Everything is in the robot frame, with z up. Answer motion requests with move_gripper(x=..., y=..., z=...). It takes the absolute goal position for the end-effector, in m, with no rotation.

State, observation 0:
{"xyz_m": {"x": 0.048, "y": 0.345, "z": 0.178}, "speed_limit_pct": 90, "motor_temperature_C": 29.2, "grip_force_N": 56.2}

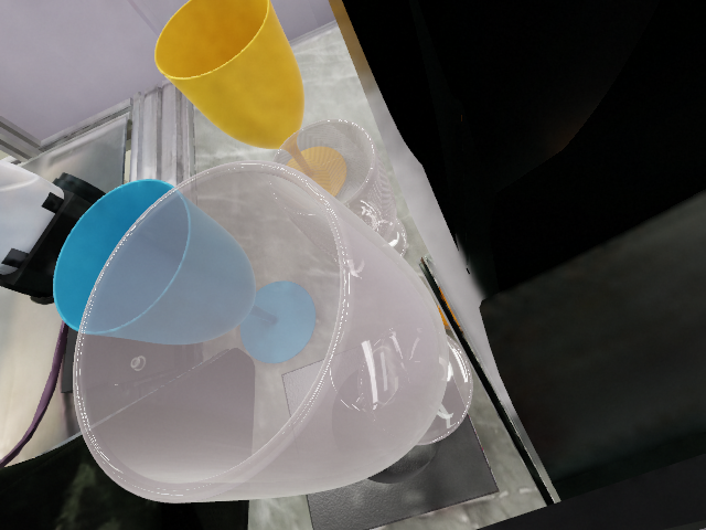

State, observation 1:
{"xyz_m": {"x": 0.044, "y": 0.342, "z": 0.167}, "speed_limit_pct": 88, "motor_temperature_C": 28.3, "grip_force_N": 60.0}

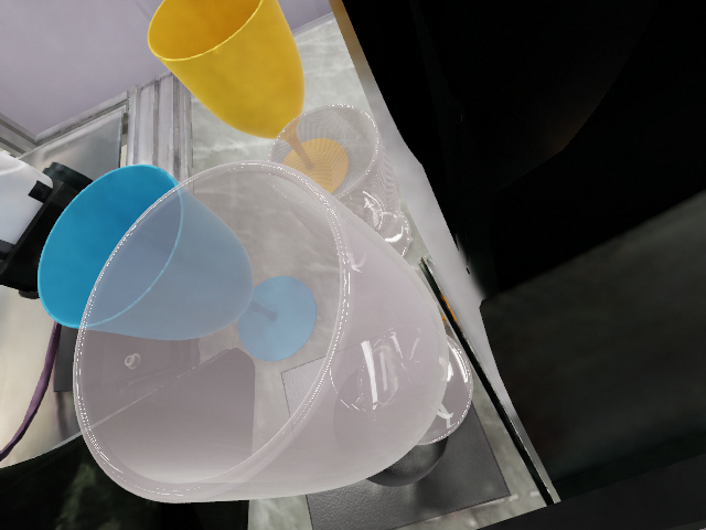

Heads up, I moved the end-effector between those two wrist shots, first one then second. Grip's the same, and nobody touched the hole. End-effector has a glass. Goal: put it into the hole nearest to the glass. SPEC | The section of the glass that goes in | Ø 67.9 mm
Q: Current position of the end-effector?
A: {"x": 0.044, "y": 0.342, "z": 0.167}

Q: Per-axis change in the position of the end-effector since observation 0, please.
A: {"x": -0.004, "y": -0.003, "z": -0.011}

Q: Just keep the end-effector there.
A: move_gripper(x=0.044, y=0.342, z=0.167)

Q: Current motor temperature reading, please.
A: 28.3 C
